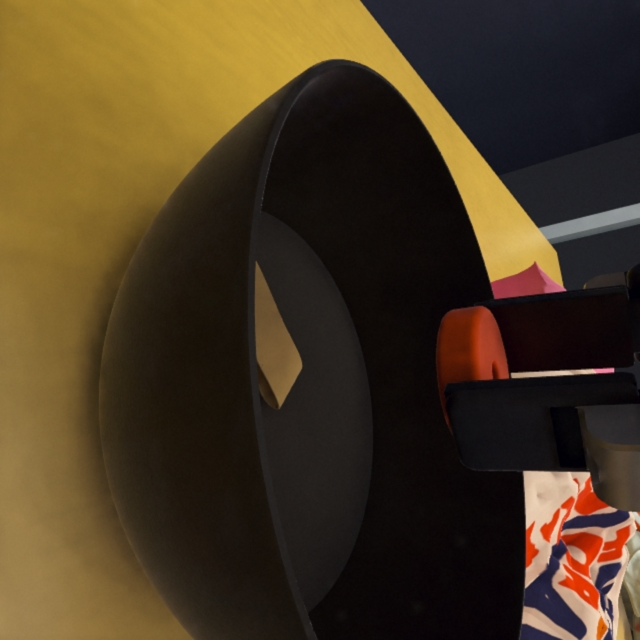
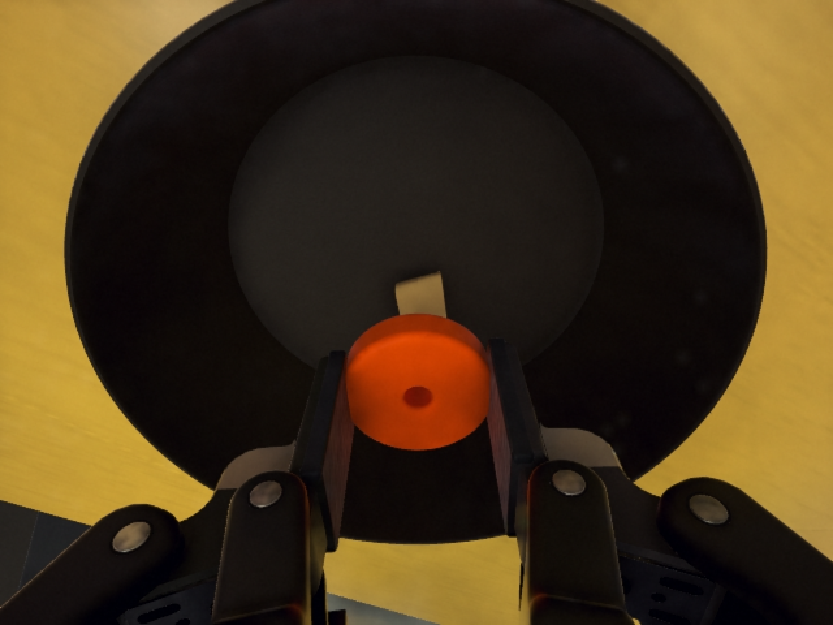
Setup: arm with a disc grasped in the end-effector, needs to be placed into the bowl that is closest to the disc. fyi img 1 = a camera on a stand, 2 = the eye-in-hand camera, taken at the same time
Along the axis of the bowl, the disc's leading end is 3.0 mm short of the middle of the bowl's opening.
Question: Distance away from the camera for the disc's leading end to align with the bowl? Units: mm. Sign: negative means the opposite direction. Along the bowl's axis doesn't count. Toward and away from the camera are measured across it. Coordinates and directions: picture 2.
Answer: 0

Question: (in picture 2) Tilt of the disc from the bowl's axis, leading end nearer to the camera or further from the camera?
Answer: further

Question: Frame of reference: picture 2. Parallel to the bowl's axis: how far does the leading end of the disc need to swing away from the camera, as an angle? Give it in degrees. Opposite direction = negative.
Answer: -3

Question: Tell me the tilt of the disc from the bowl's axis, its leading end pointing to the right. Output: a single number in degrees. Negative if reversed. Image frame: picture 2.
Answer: -1

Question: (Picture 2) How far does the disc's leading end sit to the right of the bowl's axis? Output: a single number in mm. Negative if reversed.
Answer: 1
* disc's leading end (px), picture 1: (457, 378)
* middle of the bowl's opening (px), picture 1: (447, 380)
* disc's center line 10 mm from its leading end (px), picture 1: (495, 375)
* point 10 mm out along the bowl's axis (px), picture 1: (484, 375)
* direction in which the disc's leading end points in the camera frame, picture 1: [-0.86, 0.13, 0.49]
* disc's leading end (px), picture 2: (417, 371)
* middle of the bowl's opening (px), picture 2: (415, 362)
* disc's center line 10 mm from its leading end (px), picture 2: (418, 398)
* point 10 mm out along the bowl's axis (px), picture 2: (415, 389)
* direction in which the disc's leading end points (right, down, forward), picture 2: [-0.01, -0.52, 0.85]
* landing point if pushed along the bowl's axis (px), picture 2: (417, 364)
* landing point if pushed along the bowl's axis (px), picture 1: (446, 379)

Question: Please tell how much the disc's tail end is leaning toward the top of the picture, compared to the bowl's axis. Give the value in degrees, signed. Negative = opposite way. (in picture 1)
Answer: -3

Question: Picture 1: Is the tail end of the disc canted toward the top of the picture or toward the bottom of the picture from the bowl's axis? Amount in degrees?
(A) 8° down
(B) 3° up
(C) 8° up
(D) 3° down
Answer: D
